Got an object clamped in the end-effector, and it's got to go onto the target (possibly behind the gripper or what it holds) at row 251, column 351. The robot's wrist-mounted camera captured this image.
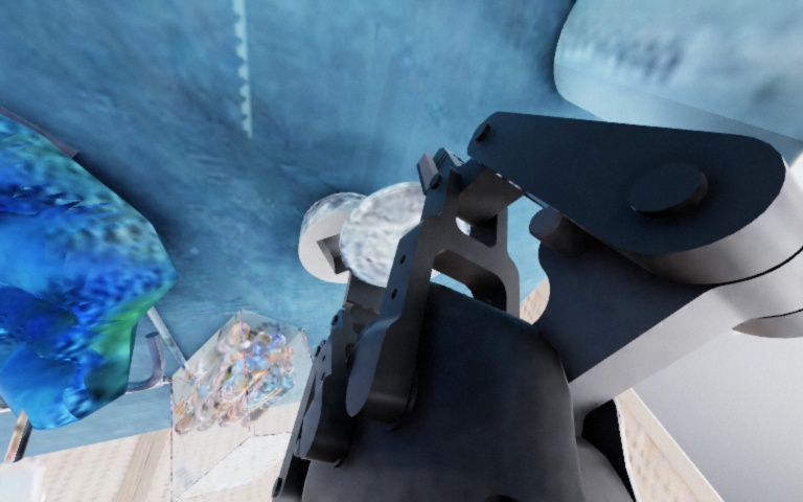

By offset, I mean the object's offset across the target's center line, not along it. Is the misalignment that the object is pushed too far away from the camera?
No
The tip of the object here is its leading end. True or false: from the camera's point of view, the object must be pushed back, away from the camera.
True
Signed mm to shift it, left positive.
30 mm
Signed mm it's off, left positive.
-30 mm
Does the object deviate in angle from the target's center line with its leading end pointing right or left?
Right
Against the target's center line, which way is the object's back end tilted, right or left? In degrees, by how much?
Left, 4.1°
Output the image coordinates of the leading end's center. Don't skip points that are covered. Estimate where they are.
[405, 239]
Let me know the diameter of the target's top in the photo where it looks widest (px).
101 px
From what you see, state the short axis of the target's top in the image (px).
73 px
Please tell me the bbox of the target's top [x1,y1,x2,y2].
[297, 209, 398, 283]
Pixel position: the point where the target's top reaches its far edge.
[364, 280]
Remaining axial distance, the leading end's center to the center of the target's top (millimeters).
26 mm
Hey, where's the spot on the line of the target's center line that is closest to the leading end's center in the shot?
[358, 282]
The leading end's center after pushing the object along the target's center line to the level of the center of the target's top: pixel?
[392, 211]
